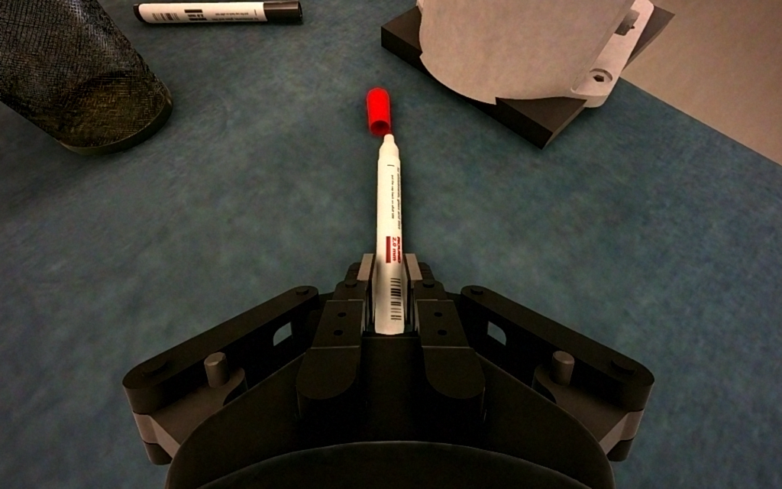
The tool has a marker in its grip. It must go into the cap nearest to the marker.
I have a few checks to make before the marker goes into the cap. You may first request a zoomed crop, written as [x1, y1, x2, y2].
[340, 60, 440, 160]
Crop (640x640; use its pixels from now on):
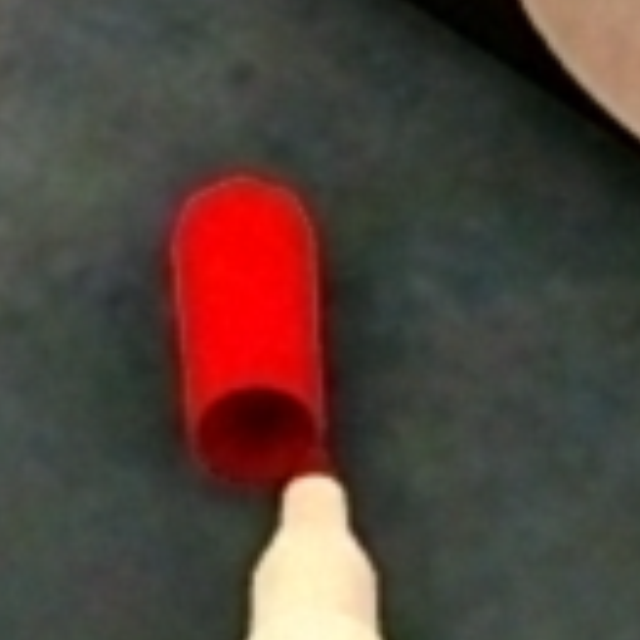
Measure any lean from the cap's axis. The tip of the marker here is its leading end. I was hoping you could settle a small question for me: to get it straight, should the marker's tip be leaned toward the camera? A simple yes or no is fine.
No
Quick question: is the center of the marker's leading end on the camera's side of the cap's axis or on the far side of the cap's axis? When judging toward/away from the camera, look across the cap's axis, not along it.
Camera's side
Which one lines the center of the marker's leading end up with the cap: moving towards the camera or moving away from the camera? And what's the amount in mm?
7.6 mm away
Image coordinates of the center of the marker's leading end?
[314, 453]
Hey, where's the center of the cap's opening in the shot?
[257, 435]
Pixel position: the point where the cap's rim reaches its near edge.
[252, 388]
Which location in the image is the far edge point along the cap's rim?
[261, 480]
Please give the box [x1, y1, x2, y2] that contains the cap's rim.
[199, 388, 314, 480]
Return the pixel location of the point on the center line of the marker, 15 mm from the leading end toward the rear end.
[314, 566]
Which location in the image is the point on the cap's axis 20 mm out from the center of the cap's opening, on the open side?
[266, 571]
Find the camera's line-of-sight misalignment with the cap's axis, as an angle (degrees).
43
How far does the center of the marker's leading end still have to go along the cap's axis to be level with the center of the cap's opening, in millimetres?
11.2 mm
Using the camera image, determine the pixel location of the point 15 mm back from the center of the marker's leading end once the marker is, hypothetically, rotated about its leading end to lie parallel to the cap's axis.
[323, 560]
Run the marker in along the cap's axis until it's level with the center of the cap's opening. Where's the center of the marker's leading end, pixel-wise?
[307, 377]
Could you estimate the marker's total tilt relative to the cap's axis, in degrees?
5
